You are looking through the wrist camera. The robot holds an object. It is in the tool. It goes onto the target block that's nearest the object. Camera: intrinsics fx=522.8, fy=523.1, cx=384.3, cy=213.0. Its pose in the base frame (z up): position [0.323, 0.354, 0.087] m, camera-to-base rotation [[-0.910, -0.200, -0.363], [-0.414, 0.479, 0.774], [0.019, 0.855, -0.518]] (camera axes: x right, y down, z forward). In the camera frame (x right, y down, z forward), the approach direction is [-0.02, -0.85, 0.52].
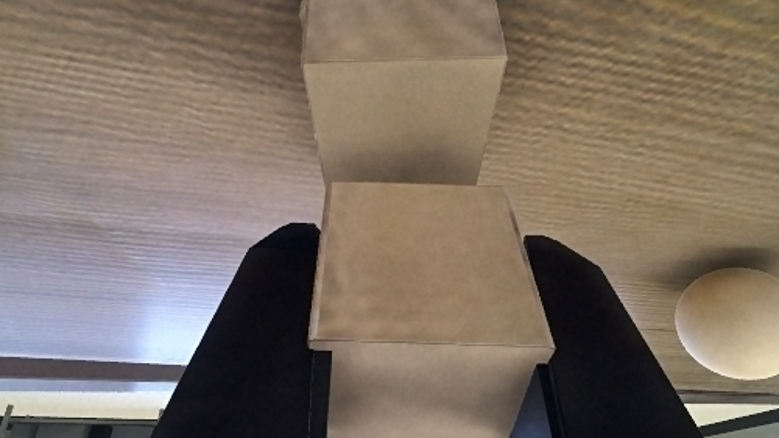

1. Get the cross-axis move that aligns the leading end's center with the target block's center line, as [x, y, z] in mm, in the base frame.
[2.4, -1.4, 0.0]

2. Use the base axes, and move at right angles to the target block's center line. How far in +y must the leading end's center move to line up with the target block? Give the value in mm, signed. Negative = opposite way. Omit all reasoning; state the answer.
-1.4

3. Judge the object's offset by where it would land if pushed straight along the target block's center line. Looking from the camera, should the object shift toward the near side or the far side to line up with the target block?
Near side

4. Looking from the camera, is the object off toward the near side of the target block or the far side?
Far side

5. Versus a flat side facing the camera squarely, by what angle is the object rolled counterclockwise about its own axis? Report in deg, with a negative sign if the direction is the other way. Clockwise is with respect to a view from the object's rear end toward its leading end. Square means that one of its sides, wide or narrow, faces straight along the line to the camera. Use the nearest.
-6

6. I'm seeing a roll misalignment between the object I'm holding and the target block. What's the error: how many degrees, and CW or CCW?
3° CW

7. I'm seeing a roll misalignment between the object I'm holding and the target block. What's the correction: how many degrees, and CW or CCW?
3° CCW

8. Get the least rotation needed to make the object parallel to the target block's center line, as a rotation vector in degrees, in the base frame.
[-13, -8, 0]

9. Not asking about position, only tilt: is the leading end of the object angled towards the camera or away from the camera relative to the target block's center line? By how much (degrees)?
15° away

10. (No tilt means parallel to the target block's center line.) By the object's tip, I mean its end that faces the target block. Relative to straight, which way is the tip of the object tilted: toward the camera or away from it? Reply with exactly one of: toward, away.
away

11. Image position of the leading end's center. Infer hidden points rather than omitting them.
(412, 243)

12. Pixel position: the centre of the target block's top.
(400, 181)

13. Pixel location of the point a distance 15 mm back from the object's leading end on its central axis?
(415, 312)

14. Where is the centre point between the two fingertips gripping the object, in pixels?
(415, 270)

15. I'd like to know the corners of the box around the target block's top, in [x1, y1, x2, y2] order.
[298, 56, 510, 255]

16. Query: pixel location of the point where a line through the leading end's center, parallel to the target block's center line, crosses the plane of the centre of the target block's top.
(409, 188)

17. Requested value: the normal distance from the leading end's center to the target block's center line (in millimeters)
2.8
